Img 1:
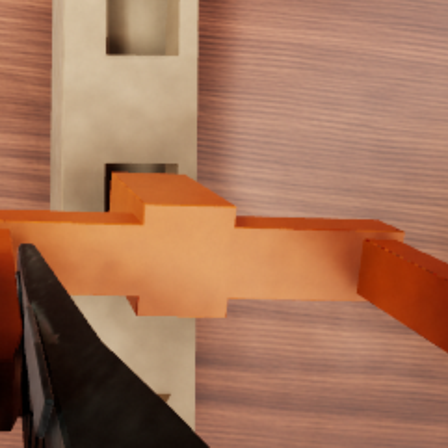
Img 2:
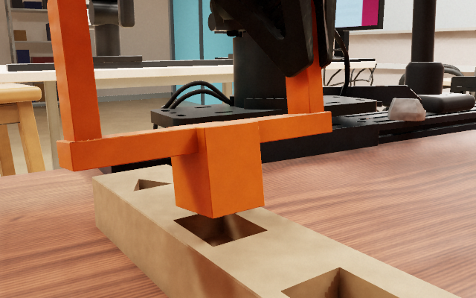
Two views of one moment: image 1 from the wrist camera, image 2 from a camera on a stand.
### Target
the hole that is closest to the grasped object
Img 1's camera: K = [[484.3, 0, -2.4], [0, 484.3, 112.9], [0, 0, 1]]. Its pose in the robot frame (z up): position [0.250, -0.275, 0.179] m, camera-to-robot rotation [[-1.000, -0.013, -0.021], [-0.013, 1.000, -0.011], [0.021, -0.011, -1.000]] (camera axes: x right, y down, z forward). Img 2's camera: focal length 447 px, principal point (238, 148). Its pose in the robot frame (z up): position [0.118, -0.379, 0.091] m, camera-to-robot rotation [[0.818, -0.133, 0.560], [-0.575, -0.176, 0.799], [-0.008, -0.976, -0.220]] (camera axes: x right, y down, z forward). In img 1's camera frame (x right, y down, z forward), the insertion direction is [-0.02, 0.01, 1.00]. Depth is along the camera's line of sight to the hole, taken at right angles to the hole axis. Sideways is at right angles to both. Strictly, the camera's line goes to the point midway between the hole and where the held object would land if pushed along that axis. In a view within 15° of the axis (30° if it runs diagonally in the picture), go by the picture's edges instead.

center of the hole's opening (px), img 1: (141, 209)
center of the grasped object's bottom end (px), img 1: (145, 218)
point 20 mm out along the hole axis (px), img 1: (164, 223)
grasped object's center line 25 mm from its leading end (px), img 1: (177, 252)
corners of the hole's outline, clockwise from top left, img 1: (104, 163), (178, 163), (177, 256), (103, 256)
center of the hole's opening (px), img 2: (218, 225)
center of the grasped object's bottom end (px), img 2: (218, 206)
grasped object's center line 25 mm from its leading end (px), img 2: (212, 139)
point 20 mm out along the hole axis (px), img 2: (217, 173)
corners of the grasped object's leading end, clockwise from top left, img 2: (175, 206), (224, 195), (265, 205), (212, 219)
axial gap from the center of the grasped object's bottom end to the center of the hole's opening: 6.8 mm
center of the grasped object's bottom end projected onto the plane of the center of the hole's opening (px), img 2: (219, 223)
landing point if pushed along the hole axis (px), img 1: (138, 214)
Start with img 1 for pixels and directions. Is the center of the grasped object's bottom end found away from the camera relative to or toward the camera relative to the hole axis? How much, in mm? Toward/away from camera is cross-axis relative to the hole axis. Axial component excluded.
0.2 mm toward
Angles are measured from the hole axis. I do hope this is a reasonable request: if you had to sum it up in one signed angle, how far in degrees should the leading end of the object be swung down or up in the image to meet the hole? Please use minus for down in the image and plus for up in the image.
-7°
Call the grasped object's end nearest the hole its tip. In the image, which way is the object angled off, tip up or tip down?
Tip up
